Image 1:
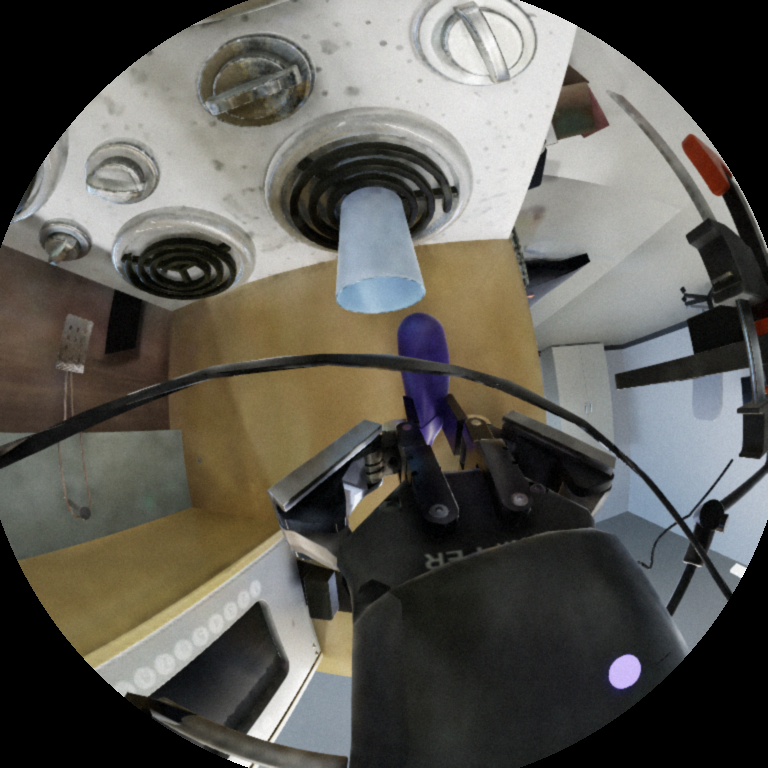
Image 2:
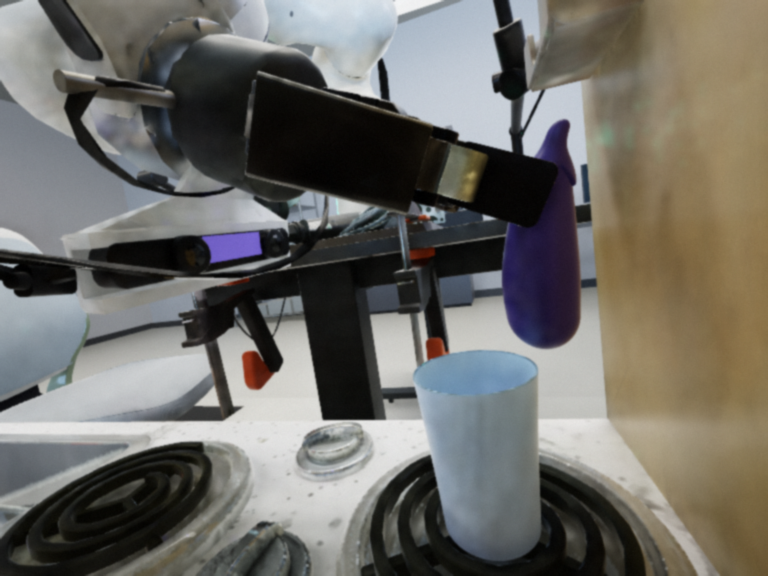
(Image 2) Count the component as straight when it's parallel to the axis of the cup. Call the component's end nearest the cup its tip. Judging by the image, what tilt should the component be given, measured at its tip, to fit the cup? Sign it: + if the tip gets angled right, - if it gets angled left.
5°
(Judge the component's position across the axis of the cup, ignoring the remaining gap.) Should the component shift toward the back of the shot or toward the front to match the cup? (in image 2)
Toward the front
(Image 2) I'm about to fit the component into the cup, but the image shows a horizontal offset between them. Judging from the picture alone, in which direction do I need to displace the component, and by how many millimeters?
Left, 29.0 mm.
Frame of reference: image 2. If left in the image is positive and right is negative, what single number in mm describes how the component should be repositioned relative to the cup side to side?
+29.0 mm
